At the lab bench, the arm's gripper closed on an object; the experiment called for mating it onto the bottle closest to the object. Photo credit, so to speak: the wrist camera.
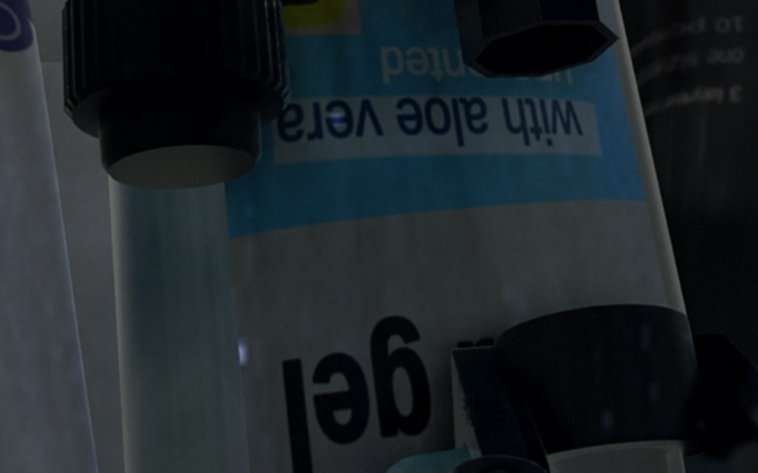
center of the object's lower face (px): (588, 329)
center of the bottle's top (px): (540, 50)
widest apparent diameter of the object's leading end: 195 px
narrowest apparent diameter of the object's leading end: 46 px
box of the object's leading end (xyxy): [493, 301, 686, 353]
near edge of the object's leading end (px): (584, 305)
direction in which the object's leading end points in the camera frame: [-0.08, -0.91, 0.40]
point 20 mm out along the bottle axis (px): (565, 193)

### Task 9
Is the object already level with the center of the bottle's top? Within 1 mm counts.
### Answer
no
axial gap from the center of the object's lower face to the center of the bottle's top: 36 mm
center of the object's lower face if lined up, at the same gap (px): (587, 315)
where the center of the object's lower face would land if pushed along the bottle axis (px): (545, 82)

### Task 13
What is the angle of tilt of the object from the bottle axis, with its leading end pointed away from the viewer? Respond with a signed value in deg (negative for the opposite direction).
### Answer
+6

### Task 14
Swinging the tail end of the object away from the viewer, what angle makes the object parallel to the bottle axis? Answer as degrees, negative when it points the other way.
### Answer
+6

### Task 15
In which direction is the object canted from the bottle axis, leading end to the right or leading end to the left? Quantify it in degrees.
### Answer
0 deg

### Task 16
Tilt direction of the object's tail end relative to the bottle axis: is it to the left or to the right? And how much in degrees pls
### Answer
0 deg

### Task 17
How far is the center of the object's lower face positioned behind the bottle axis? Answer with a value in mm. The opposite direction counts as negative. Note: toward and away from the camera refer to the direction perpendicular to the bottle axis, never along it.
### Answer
+13

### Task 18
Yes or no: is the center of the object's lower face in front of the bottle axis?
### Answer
no
